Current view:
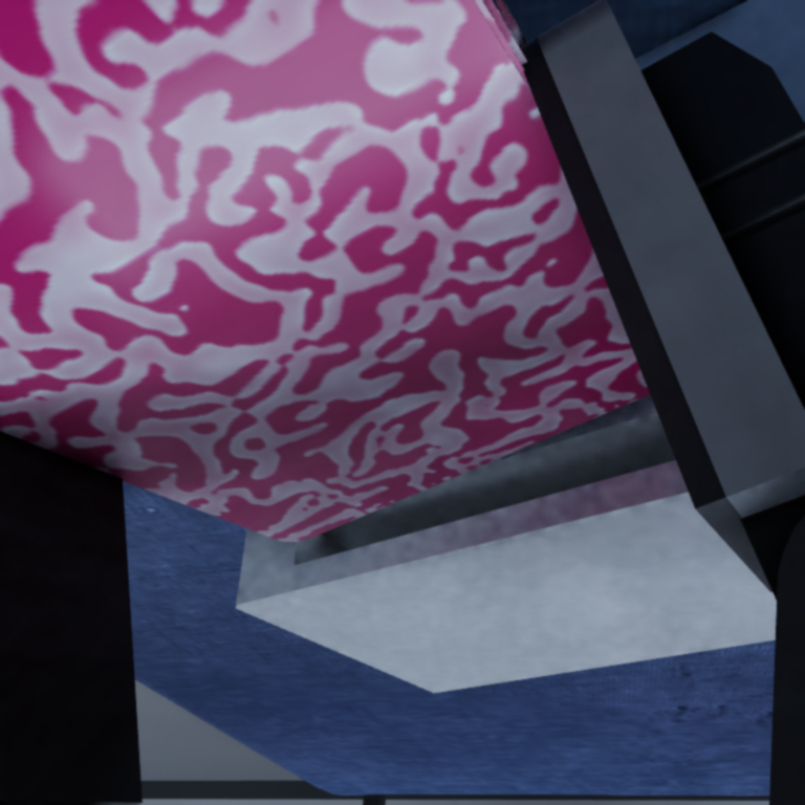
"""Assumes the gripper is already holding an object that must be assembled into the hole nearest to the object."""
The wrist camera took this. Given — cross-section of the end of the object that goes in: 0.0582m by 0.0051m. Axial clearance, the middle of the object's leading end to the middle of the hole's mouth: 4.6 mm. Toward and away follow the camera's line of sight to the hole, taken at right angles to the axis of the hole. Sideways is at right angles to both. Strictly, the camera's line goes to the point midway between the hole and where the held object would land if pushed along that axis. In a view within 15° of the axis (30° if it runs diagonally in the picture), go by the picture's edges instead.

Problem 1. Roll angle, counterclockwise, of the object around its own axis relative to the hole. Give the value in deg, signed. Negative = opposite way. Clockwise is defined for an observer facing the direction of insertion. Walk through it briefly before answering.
Across its leading end, its midline runs from (296, 528) to (696, 360)
Matched to the hole, that would run from (294, 494) to (707, 398)
So it's rolled about 10° counterclockwise
Answer: 10
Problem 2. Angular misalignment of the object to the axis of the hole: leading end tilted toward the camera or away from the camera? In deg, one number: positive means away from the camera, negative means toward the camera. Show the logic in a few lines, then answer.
Leading end at (479, 451)
50 mm back along its center line: (223, 263)
If it were straight, that would be at (172, 217)
The difference has a component of 55.5 px toward the camera
At about 5.29 px/mm, that's 55.5 / 5.29 = 10.5 mm
Its tail end leans asin(10.5 / 50) = 12° that way, so its leading end points away from the camera
Answer: 12
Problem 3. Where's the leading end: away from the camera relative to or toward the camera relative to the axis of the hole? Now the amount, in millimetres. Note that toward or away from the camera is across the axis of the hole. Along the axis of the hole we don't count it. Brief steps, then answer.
Leading end at (479, 451), hole at (466, 494)
Gap along the axis ≈ 4.6 mm
Pushed straight in, it lands at (499, 466)
Its miss has a component of 10.9 px toward the camera
Scale that way ≈ 5.84 px/mm
Offset = 10.9 / 5.84 = 1.9 mm
Answer: toward, 1.9 mm
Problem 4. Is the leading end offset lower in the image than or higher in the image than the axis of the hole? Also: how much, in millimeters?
higher, 5.4 mm
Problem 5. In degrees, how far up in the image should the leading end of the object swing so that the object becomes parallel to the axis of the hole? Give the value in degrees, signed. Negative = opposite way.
-1
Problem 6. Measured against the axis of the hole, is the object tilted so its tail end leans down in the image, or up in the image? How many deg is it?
down, 1 degree
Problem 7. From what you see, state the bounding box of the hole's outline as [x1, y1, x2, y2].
[292, 403, 694, 565]
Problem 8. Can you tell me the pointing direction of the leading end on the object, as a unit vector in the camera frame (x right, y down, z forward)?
[0.48, 0.35, 0.80]
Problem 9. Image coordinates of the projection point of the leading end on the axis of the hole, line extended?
(445, 479)
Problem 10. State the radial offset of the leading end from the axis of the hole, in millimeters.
5.7 mm
